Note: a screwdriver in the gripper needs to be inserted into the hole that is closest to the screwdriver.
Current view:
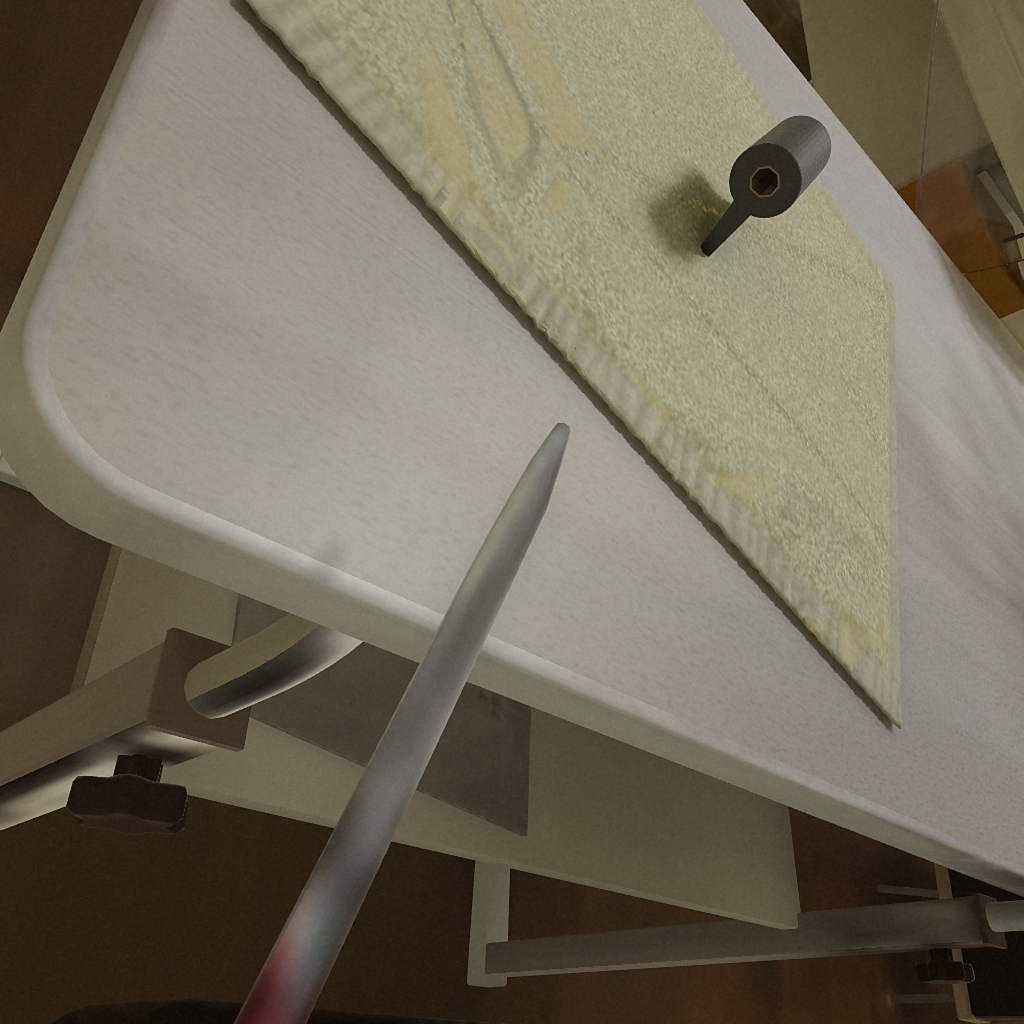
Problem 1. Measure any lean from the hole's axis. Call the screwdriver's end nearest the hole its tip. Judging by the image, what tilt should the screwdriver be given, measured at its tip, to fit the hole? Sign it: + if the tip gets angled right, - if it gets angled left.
5°

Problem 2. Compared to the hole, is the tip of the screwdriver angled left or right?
Left.

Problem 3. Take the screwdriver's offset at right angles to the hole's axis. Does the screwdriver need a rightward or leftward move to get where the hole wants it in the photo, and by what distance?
Leftward, 5.8 mm

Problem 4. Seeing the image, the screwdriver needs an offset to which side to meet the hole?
The left

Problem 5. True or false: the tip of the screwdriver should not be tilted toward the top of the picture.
True

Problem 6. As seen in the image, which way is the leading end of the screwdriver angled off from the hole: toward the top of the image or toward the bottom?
top

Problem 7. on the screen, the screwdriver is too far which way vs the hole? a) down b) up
a
